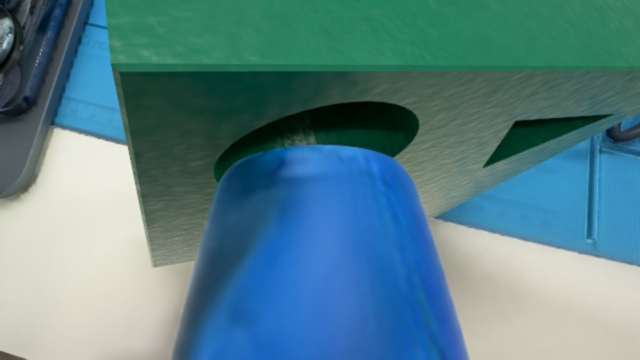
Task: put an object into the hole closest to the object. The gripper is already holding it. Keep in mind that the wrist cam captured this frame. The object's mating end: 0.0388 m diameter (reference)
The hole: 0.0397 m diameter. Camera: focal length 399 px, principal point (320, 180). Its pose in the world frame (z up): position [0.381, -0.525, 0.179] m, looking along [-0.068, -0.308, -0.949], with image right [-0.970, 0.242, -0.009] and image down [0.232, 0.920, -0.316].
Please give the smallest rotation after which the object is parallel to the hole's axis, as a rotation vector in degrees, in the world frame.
[-1, 0, 12]
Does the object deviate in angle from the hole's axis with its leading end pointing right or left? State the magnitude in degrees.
Right, 12 degrees
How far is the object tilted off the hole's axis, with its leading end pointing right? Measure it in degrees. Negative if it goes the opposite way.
12
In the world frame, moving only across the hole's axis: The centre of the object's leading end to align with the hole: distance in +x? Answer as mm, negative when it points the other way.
-2.3
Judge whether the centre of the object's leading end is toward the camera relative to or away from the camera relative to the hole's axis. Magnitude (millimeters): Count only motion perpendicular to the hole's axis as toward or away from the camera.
Toward, 12.0 mm
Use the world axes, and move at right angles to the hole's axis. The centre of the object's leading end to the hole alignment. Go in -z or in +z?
-z
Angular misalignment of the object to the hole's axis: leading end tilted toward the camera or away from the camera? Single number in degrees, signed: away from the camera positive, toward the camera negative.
2
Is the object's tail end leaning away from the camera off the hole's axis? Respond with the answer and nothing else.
No
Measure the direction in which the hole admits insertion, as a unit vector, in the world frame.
[0.00, -1.00, 0.00]
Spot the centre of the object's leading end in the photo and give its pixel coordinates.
(315, 175)
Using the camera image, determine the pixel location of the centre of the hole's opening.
(318, 157)
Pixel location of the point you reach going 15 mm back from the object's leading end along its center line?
(317, 271)
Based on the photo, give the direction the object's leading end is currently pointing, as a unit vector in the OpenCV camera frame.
[-0.03, -0.94, 0.33]
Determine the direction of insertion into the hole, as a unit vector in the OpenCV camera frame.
[-0.24, -0.92, 0.31]
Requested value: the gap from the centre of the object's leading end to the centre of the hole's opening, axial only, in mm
7.4 mm
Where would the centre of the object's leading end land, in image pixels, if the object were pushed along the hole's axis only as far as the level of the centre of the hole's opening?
(304, 134)
